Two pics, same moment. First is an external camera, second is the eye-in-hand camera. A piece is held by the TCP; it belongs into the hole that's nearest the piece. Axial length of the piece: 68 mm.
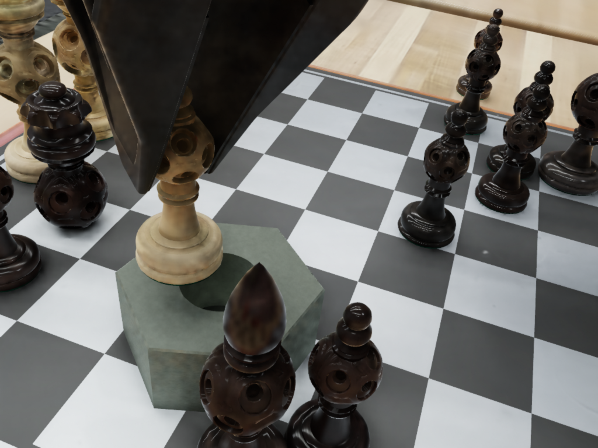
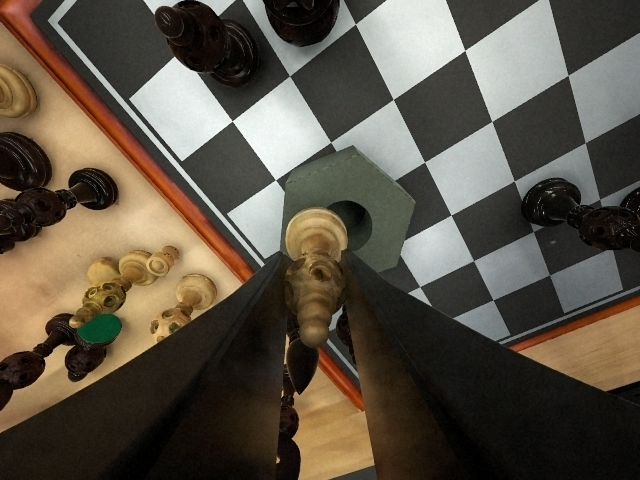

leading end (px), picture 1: x=180, y=256
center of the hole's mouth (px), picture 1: x=220, y=280
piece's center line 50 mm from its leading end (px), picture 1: x=175, y=124
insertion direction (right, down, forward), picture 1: [-0.10, 0.77, 0.63]
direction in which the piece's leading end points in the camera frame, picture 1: [-0.10, 0.77, 0.62]
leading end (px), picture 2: x=317, y=235
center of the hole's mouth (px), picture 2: x=344, y=228
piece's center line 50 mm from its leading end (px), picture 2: x=314, y=302
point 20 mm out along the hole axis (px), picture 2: x=347, y=245
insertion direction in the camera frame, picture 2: [0.02, -0.43, 0.90]
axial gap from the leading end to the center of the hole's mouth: 15.9 mm
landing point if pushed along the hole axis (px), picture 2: x=318, y=222
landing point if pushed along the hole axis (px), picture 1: x=182, y=289
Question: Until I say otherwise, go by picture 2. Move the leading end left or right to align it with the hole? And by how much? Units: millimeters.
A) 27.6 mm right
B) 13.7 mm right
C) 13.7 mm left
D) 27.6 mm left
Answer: B
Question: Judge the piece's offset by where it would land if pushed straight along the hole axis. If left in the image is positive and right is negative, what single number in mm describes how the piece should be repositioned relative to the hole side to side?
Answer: -13.7 mm
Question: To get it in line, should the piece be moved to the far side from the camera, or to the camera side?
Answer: To the far side from the camera, 3.9 mm.
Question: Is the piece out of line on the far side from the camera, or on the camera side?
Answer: On the camera side, 3.9 mm.
